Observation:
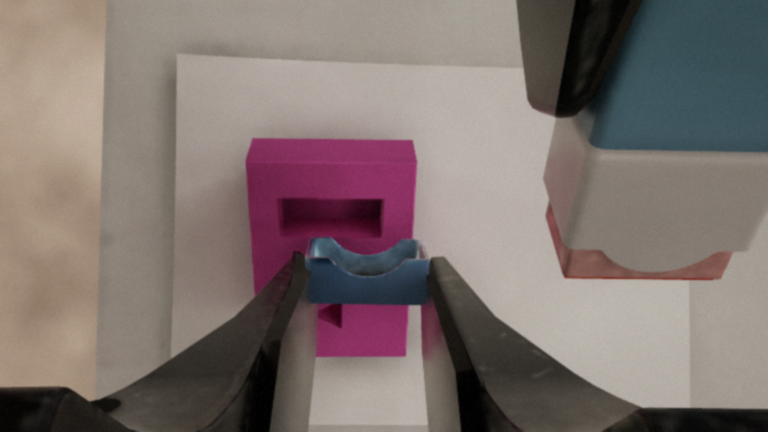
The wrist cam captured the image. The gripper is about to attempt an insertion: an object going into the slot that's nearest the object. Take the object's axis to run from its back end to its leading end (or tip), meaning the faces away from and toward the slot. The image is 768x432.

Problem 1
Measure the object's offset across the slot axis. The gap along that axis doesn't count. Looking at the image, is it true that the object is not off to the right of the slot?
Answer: No
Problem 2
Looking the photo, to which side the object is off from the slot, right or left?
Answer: Right
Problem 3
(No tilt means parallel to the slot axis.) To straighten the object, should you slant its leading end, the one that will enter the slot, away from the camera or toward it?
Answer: toward
